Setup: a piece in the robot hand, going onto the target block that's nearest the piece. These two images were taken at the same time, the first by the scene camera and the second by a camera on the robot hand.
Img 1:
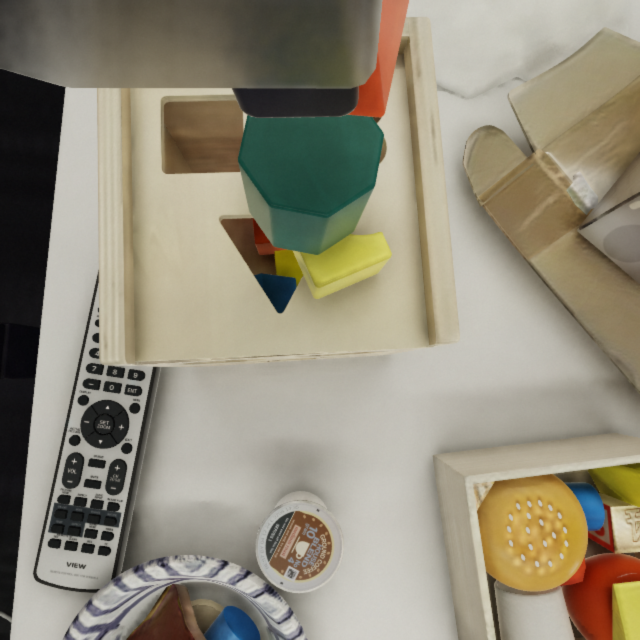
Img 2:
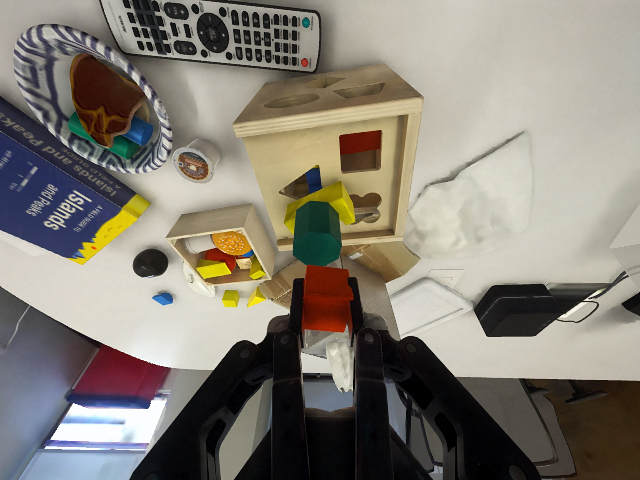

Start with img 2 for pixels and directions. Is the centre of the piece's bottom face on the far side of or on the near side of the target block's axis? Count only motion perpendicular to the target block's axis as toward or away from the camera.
Far side

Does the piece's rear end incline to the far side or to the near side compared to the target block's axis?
Near side

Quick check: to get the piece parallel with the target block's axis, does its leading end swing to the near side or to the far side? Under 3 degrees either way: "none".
Near side
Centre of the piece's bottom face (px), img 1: (327, 50)
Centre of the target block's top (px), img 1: (311, 145)
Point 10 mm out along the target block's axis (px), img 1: (312, 125)
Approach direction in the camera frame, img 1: [-0.04, 0.11, 0.99]
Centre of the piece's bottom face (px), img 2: (324, 283)
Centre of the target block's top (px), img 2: (316, 250)
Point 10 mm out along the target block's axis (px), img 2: (316, 260)
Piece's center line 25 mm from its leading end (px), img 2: (325, 310)
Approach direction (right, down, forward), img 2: [0.01, -0.69, 0.72]
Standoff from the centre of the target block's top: 29 mm
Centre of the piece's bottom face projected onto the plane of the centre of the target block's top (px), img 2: (324, 253)
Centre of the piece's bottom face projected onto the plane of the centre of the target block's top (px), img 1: (321, 125)
